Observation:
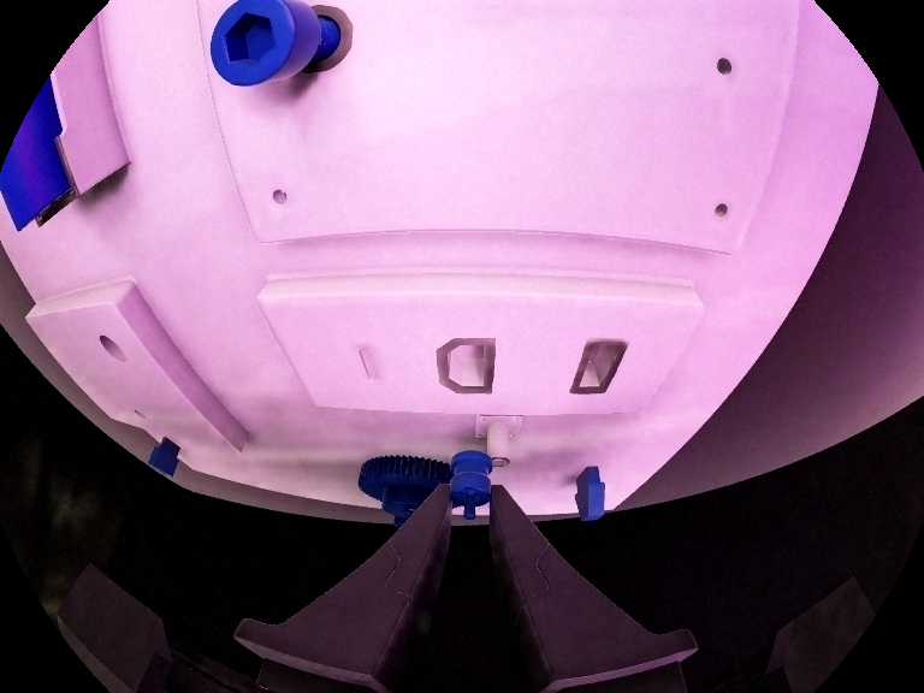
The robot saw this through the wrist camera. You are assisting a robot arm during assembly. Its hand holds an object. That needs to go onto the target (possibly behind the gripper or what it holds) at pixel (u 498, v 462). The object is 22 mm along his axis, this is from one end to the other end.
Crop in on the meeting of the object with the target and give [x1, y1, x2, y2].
[420, 390, 570, 540]
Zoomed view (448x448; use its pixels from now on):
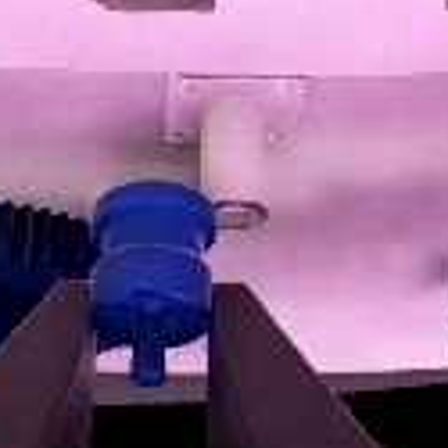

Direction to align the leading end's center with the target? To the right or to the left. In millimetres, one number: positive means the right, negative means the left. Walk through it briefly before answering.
Leading end at [154, 213], target at [234, 217]
Gap along the axis ≈ 2.1 mm
Pushed straight on, it lands at [155, 196]
Its miss has a component of 79.2 px to the left
Scale that way ≈ 8.32 px/mm
Offset = 79.2 / 8.32 = 9.5 mm
So: +9.5

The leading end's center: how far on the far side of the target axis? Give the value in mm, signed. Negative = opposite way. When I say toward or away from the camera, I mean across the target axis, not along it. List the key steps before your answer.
Leading end at [154, 213], target at [234, 217]
Gap along the axis ≈ 2.1 mm
Pushed straight on, it lands at [155, 196]
Its miss has a component of 20.2 px nearer to the camera
Scale that way ≈ 3.34 px/mm
Offset = 20.2 / 3.34 = 6.0 mm
So: -6.0

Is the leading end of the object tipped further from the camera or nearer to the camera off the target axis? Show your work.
If it were straight, the object would be seen about 66° from end-on
It's seen about 54° from end-on
Its rear end leans 66 - 54 = 12° nearer to the camera, so its leading end points further from the camera
So: further
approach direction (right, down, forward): [0.05, -0.73, 0.68]
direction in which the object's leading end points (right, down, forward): [0.05, -0.57, 0.82]
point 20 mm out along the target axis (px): [234, 372]
